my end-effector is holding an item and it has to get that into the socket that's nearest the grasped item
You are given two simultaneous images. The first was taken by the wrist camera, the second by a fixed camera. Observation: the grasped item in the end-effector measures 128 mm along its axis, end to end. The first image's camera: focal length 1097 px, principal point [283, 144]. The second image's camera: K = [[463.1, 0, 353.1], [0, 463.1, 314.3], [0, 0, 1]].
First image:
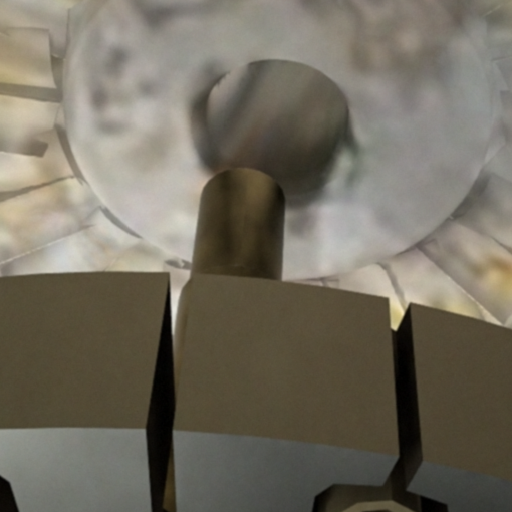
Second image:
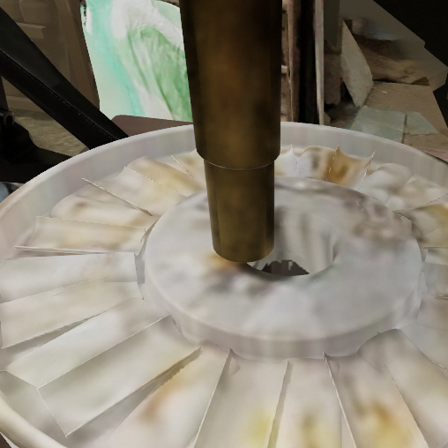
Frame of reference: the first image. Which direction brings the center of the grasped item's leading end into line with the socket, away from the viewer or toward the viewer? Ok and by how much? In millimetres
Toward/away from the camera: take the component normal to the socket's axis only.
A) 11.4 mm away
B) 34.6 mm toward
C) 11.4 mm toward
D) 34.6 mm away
C
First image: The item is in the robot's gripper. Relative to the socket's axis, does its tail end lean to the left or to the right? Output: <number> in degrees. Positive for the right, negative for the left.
+1
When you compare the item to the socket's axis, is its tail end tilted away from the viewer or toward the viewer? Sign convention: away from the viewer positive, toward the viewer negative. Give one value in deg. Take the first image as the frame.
0
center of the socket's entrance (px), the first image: [276, 131]
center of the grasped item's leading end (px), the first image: [243, 199]
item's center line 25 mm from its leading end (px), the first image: [232, 320]
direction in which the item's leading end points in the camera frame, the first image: [0.03, -0.62, 0.78]
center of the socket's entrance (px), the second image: [289, 240]
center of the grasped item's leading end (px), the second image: [243, 244]
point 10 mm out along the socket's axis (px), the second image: [290, 203]
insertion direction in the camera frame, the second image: [-0.11, 0.72, 0.69]
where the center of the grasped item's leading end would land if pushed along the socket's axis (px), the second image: [244, 256]
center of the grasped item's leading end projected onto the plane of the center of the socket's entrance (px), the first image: [244, 185]
